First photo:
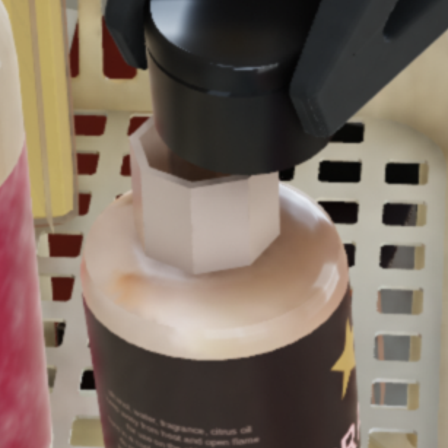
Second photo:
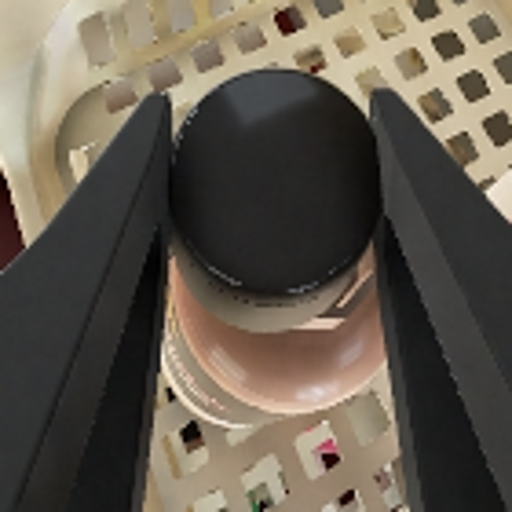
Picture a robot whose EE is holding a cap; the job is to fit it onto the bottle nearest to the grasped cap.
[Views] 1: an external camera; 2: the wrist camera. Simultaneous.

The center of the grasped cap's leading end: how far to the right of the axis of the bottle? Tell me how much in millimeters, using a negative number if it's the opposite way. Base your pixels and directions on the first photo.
6.3
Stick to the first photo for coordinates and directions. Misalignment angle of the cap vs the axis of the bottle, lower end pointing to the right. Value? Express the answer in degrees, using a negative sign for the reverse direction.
-1
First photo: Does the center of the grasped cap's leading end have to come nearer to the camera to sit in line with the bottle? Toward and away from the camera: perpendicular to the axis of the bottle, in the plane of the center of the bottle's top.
No
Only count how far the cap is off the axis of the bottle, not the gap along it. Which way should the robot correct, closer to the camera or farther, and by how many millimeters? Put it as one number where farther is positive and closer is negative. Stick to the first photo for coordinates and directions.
+4.6 mm
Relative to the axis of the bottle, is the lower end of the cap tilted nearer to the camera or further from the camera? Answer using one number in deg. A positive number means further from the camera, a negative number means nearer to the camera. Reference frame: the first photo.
6
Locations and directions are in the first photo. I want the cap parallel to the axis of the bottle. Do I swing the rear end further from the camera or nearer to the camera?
Further
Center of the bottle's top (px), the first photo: (202, 142)
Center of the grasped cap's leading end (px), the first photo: (246, 111)
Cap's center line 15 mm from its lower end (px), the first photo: (246, 29)
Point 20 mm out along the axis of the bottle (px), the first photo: (198, 28)
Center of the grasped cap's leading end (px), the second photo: (267, 218)
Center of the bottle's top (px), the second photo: (315, 236)
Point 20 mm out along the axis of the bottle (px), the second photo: (335, 206)
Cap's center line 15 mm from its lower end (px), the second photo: (268, 184)
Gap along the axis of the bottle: 8.6 mm
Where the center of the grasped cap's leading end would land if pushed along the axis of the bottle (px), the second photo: (262, 230)
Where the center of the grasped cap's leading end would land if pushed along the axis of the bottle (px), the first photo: (247, 160)
